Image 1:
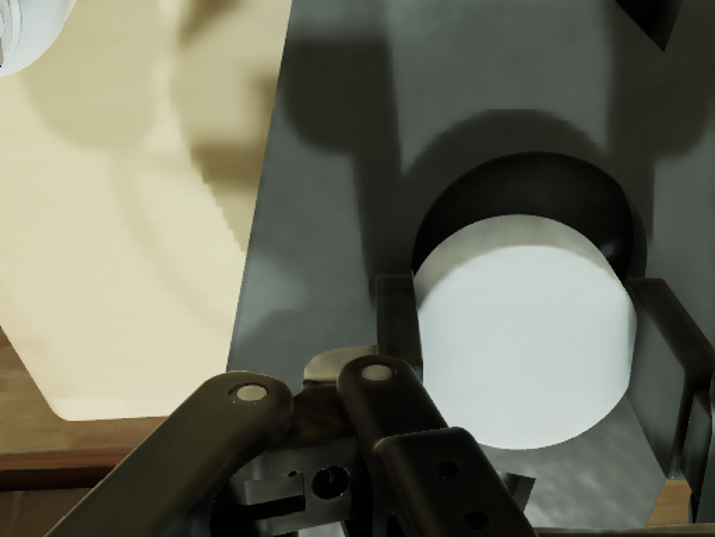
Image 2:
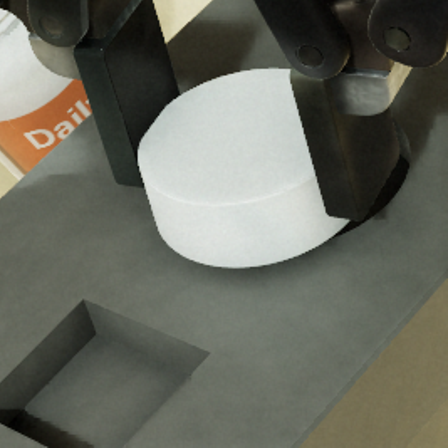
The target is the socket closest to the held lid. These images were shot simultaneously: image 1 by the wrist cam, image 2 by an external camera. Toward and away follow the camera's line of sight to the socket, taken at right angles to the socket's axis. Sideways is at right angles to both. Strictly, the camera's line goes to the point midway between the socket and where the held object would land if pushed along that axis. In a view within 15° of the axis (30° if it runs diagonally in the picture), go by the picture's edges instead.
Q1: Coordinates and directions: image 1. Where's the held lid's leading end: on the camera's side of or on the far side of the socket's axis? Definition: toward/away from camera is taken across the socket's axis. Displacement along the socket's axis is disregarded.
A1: far side
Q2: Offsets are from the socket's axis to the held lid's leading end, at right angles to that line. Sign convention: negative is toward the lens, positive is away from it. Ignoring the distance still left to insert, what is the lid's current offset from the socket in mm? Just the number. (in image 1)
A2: 9
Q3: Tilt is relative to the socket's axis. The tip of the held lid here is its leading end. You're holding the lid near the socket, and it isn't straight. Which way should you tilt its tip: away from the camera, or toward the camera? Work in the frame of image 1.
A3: toward
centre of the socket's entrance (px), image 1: (528, 265)
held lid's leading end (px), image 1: (511, 315)
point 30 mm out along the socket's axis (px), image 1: (556, 332)
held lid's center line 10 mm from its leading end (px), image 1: (518, 336)
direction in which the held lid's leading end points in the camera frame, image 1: [0.04, -0.36, 0.93]
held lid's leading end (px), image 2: (260, 196)
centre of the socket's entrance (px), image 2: (295, 170)
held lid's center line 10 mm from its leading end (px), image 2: (249, 158)
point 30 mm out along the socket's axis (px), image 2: (264, 57)
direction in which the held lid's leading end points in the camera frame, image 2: [0.28, 0.76, 0.58]
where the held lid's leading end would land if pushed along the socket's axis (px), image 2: (261, 201)
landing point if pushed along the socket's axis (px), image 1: (510, 312)
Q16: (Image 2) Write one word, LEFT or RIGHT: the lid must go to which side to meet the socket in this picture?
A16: RIGHT
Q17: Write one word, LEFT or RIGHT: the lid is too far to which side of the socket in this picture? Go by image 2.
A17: LEFT
